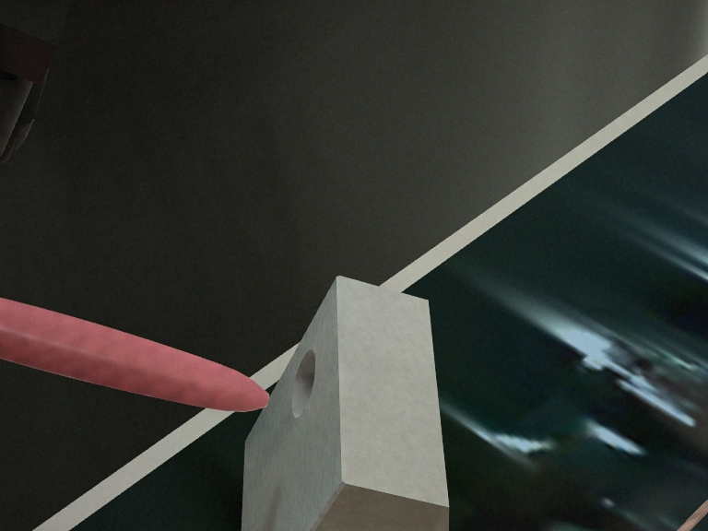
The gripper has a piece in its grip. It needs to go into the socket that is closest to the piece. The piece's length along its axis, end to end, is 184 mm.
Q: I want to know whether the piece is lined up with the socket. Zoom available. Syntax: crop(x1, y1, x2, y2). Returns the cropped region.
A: crop(110, 281, 360, 531)
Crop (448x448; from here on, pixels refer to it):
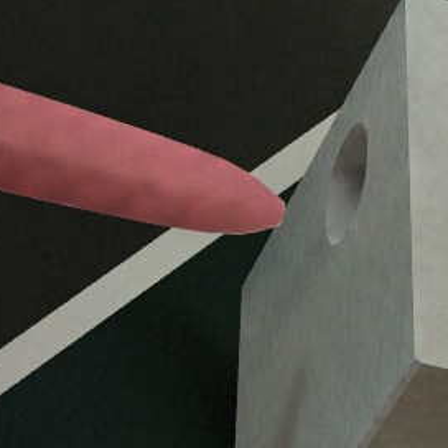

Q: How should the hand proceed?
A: Move the piece 5.1 mm toward the top of the picture and 3.2 mm to the far side. Then push it straight in.

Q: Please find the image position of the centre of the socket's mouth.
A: (346, 183)

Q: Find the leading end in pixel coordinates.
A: (281, 214)

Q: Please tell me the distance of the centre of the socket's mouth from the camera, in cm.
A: 26.2 cm

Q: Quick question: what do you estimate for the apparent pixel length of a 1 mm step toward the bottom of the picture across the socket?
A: 8.8

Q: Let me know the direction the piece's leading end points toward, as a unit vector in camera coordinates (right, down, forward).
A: [0.92, 0.28, 0.29]

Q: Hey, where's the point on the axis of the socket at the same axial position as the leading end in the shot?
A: (286, 167)

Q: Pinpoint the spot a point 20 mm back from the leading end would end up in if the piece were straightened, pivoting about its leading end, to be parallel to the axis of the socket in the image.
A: (110, 171)

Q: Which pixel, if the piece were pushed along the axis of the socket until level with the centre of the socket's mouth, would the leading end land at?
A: (342, 229)
